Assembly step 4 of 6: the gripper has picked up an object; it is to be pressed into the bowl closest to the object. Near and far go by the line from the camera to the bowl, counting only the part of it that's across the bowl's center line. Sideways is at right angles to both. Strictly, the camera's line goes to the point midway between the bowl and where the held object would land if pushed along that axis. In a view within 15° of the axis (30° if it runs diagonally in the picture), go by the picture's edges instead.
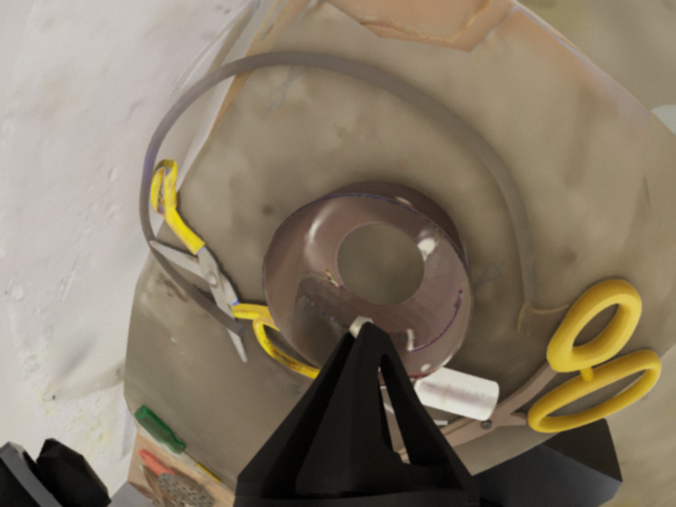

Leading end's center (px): (364, 325)
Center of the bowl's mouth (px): (359, 305)
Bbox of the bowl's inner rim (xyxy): [263, 196, 470, 385]
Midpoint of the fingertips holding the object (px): (366, 333)
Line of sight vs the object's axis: 37°
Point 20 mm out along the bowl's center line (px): (345, 329)
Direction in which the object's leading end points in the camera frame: [0.34, -0.36, 0.87]
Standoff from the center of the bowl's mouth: 12.1 mm
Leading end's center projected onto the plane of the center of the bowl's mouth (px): (371, 311)
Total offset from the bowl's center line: 6.3 mm
